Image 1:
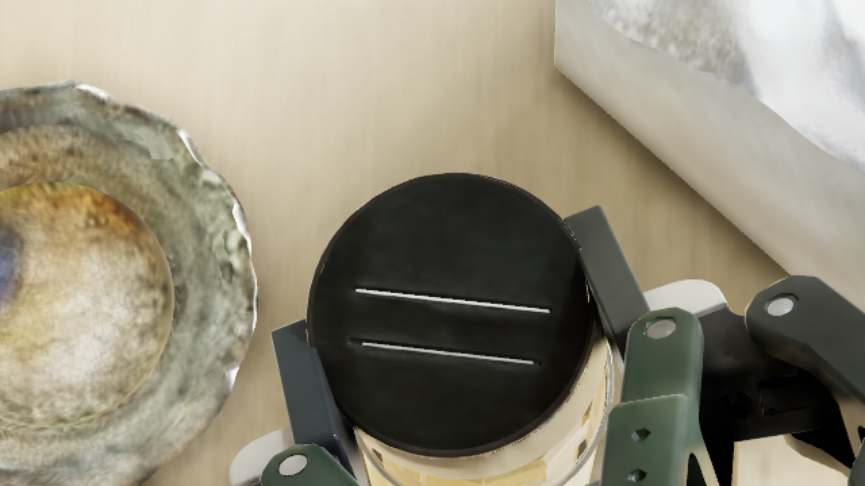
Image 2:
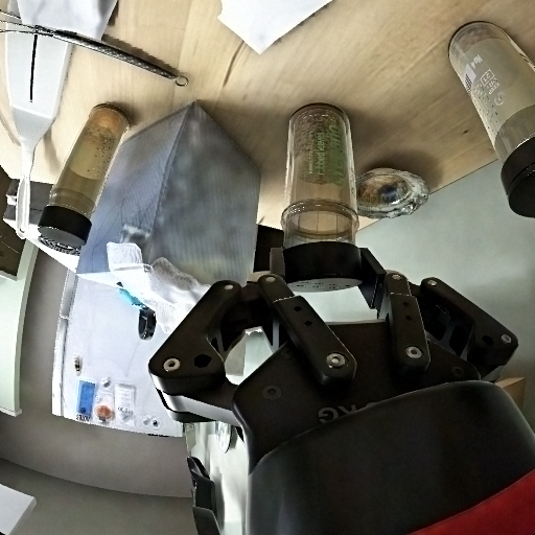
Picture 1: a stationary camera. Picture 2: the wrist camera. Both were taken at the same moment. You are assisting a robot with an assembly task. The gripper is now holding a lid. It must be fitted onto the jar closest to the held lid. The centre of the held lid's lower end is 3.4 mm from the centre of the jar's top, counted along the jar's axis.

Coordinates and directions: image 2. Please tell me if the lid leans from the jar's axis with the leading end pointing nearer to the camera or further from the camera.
nearer

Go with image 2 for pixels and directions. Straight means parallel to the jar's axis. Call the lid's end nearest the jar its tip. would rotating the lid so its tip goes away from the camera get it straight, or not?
yes

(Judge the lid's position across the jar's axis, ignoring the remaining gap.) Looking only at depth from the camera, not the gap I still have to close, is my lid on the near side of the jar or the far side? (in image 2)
It's on the far side.

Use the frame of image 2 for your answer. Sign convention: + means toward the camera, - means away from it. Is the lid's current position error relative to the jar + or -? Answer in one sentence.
The error is -.

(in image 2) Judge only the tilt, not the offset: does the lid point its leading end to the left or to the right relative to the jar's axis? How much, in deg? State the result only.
left, 6.3 degrees

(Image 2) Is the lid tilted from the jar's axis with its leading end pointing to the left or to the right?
left

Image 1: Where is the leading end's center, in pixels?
[465, 338]

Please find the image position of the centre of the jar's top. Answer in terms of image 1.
[477, 361]

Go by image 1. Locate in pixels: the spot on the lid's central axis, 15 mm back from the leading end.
[453, 318]

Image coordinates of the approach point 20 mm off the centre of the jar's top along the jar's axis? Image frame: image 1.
[477, 334]

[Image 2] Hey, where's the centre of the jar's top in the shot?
[319, 246]

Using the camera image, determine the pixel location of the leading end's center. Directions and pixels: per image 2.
[319, 254]

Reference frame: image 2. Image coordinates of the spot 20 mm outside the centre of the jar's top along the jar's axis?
[318, 279]

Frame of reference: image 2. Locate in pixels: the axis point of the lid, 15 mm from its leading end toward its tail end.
[321, 278]

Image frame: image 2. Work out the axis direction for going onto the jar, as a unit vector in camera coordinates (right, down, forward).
[0.09, -0.96, 0.26]

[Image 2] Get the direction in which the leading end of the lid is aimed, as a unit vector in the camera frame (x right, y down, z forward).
[-0.02, -0.97, 0.24]

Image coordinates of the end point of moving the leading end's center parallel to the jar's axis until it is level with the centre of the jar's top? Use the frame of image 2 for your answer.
[319, 249]

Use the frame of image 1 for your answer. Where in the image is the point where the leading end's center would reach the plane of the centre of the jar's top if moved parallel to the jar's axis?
[465, 343]
